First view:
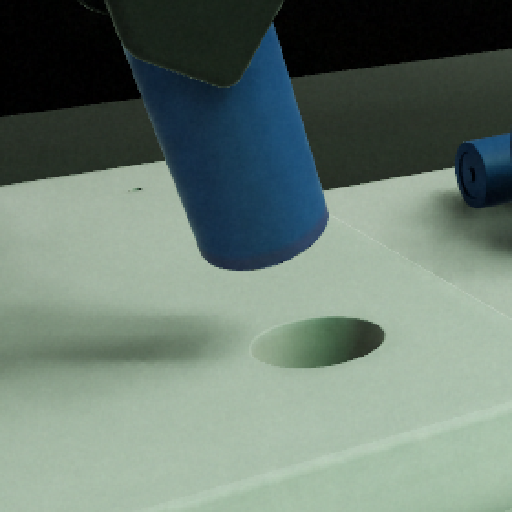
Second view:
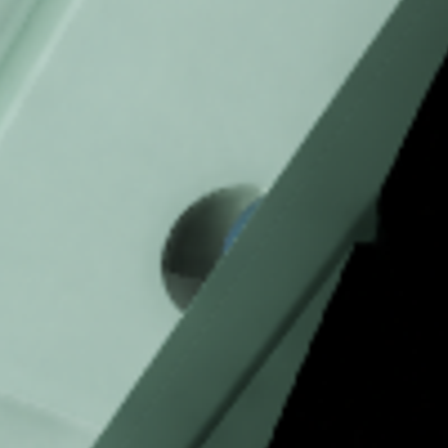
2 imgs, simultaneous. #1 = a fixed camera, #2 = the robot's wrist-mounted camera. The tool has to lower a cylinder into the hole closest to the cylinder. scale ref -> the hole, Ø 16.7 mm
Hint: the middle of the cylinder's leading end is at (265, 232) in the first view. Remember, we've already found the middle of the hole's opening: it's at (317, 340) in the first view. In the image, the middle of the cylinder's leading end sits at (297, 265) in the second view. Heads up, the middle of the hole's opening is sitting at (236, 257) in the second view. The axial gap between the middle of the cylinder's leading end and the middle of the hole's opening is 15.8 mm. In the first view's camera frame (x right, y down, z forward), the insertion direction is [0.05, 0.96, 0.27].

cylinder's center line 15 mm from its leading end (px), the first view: (229, 126)
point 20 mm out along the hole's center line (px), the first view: (303, 188)
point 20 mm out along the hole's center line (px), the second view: (291, 337)
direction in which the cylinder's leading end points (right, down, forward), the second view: [-0.27, 0.12, 0.96]
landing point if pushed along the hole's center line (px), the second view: (253, 208)
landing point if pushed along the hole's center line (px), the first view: (278, 353)

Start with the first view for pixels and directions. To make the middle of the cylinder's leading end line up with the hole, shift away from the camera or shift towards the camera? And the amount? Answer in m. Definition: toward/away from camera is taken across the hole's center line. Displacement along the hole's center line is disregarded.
away, 0.0030 m

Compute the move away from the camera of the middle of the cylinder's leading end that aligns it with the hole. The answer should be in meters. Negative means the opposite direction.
0.0030

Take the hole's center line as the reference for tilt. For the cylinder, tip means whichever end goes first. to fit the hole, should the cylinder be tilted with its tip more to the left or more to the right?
left

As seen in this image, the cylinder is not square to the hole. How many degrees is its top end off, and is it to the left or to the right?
10 degrees, to the left

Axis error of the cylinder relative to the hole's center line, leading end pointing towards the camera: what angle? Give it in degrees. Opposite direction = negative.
-17

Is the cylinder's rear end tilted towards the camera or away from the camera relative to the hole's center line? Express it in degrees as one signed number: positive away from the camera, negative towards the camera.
-17
